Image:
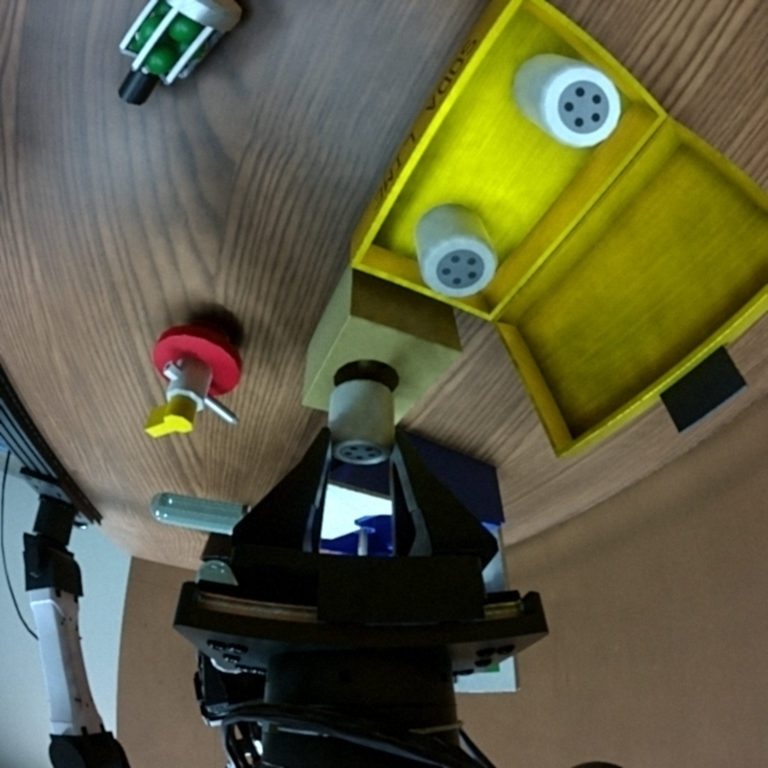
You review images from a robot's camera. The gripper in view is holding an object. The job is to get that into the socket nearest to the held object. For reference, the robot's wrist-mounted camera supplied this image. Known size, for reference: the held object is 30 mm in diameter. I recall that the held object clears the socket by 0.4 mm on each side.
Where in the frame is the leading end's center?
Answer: (362, 395)

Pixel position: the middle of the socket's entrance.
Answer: (366, 381)

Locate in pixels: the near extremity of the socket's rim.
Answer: (366, 358)

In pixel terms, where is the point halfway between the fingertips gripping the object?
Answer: (360, 442)

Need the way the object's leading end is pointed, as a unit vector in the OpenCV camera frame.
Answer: [0.01, -0.84, 0.55]

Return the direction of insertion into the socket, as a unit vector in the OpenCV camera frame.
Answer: [-0.03, -0.79, 0.61]

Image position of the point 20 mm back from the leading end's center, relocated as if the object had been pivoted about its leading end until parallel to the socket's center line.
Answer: (362, 431)

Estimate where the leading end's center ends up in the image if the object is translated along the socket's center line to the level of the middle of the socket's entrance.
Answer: (362, 390)

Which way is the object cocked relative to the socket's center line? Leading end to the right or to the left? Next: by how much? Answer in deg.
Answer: 2° right

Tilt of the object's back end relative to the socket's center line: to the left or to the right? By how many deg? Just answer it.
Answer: 2° left

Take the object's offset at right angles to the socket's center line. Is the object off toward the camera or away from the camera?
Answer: away from the camera

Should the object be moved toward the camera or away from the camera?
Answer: toward the camera

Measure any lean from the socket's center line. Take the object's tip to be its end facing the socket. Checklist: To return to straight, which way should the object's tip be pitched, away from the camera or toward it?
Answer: The tip should be pitched 5° away from the camera.

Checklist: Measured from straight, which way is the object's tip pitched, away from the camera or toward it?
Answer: The tip is pitched 5° toward the camera.
